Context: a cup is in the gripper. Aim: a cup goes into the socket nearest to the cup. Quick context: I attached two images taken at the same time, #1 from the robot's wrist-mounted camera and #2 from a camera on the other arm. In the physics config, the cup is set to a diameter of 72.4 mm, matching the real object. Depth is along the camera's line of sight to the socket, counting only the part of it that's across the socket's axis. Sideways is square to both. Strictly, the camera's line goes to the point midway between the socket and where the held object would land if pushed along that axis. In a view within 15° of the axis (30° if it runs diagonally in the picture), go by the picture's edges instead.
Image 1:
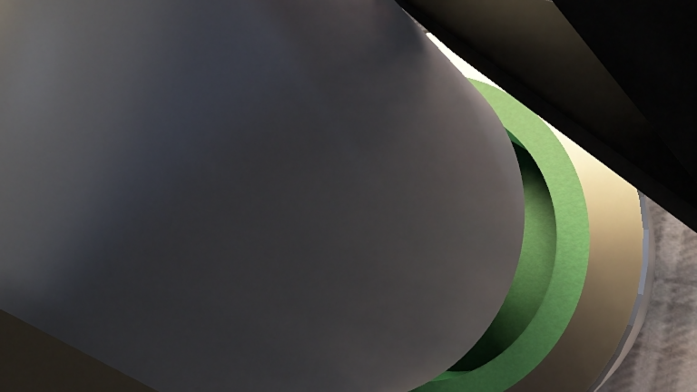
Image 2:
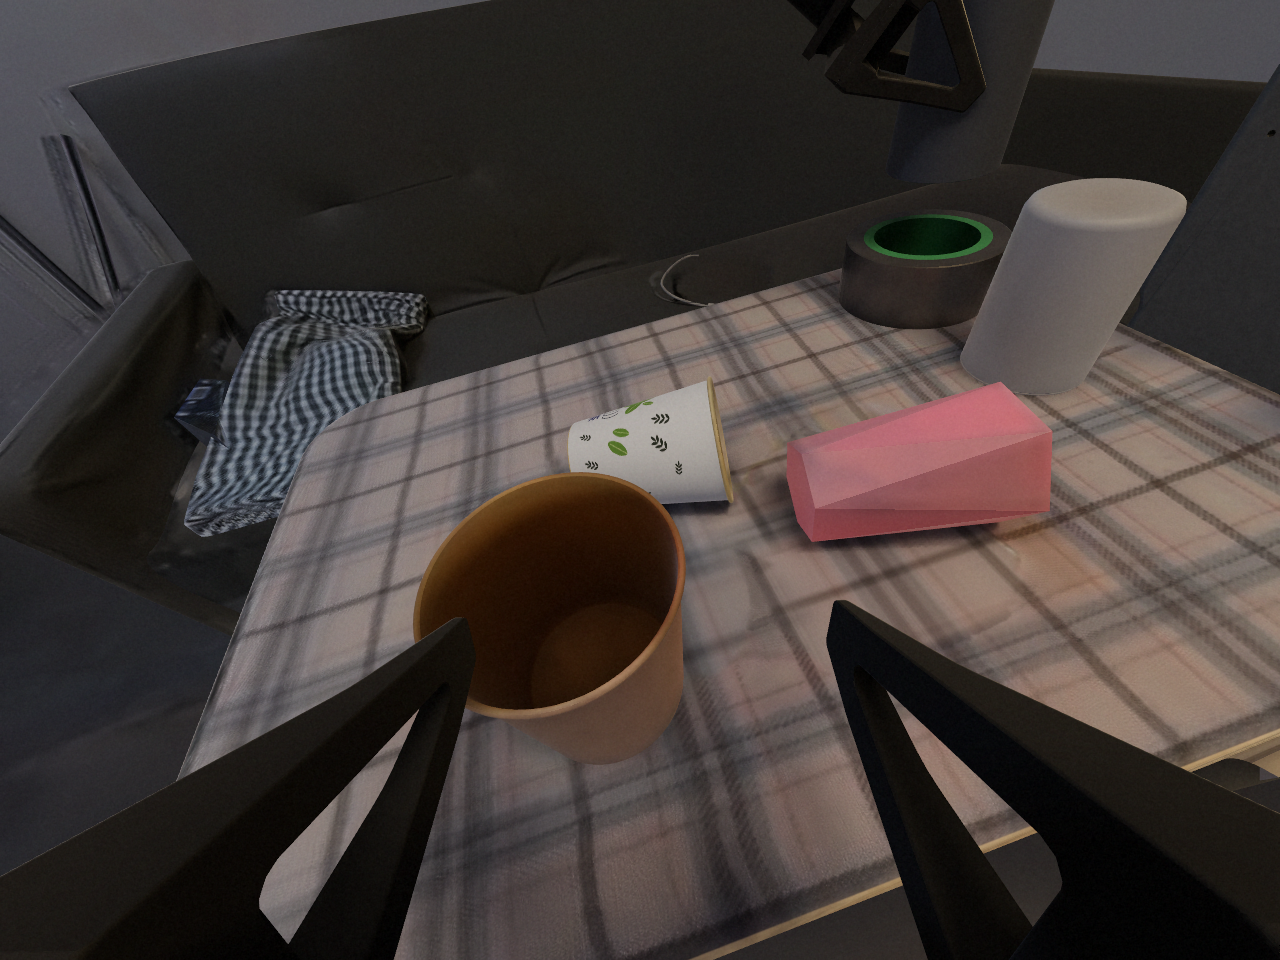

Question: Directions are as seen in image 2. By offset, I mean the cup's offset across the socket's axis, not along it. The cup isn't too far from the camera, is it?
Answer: No, it isn't.
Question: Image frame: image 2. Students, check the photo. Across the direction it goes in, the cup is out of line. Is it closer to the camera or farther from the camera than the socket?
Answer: Closer
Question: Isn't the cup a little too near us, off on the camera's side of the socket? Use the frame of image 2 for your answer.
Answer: Yes
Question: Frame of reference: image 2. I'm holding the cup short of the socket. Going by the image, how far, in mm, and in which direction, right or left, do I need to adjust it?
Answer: 2.5 mm, right
